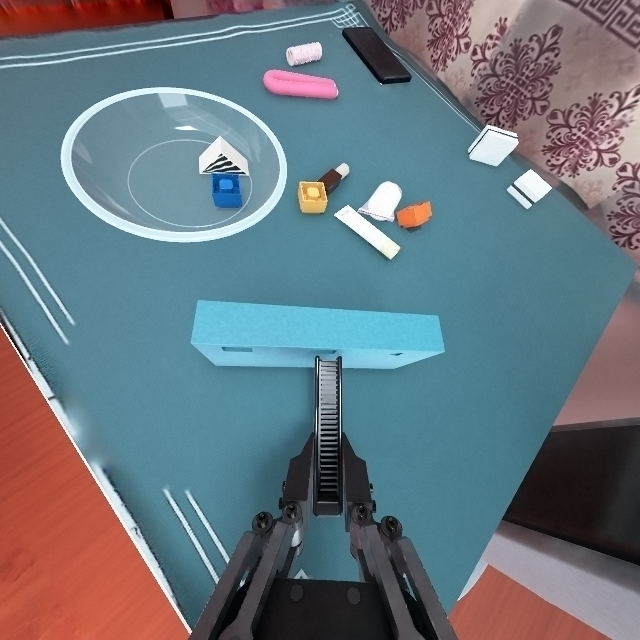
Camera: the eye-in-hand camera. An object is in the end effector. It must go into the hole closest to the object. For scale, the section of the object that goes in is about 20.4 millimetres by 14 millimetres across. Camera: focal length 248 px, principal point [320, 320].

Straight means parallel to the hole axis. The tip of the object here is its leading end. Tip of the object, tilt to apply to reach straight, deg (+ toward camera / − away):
-6°
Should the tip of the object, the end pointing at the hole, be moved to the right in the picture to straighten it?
No
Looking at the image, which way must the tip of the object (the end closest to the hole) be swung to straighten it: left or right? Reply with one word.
left
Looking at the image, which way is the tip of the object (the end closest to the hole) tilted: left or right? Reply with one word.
right
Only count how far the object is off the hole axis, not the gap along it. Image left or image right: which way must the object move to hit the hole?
Image left
